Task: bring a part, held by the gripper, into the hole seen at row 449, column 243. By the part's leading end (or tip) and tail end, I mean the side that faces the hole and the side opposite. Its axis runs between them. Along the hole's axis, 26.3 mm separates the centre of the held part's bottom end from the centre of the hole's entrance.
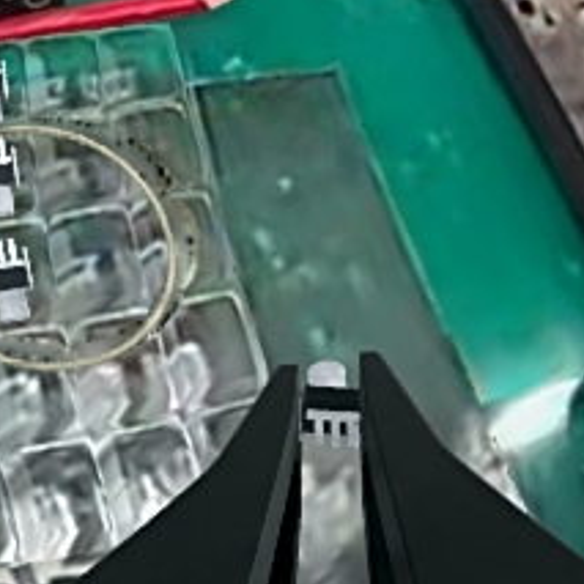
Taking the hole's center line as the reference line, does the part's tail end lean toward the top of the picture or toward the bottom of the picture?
Up

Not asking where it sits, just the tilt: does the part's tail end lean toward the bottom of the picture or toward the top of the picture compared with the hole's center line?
Up

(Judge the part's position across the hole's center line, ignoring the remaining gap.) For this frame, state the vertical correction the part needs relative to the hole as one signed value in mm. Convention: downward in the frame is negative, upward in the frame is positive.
-3.1 mm

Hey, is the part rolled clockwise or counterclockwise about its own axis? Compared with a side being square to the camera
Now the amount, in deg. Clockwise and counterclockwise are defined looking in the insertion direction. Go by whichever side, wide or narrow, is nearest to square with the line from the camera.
Counterclockwise, 27.6°
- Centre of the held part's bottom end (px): (321, 421)
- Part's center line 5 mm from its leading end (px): (328, 410)
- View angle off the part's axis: 27.0°
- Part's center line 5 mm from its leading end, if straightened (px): (329, 418)
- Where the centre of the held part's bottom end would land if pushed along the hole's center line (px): (288, 437)
